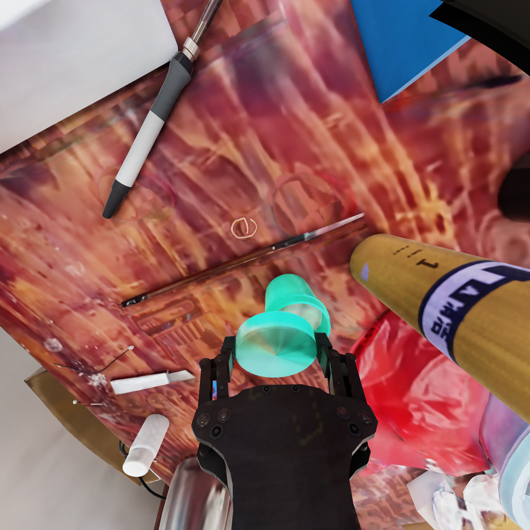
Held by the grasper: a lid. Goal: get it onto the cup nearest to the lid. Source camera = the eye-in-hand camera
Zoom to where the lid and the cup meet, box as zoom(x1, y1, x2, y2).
zoom(180, 240, 380, 440)
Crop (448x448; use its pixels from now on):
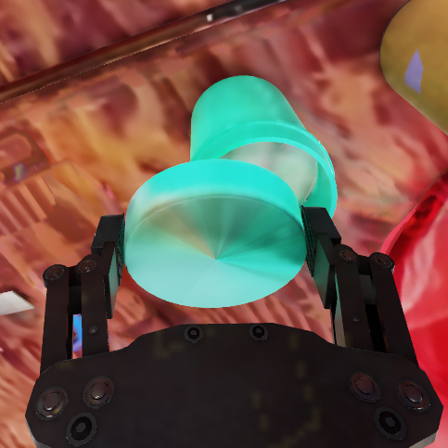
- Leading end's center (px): (212, 221)
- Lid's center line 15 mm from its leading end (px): (215, 258)
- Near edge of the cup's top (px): (252, 137)
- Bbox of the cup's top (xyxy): [190, 136, 337, 261]
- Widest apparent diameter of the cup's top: 147 px
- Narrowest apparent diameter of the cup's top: 123 px
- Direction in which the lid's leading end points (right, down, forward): [-0.02, -0.52, 0.85]
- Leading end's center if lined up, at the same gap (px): (268, 218)
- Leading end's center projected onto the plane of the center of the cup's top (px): (211, 205)

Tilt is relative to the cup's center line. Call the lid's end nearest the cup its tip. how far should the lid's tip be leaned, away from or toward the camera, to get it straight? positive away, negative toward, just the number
+13°

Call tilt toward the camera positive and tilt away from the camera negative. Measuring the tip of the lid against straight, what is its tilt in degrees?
+13°

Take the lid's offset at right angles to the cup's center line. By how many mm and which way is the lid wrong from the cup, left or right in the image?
21 mm left

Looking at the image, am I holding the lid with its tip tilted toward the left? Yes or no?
No

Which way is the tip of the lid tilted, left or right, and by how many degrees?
Right, 2 degrees
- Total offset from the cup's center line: 21 mm
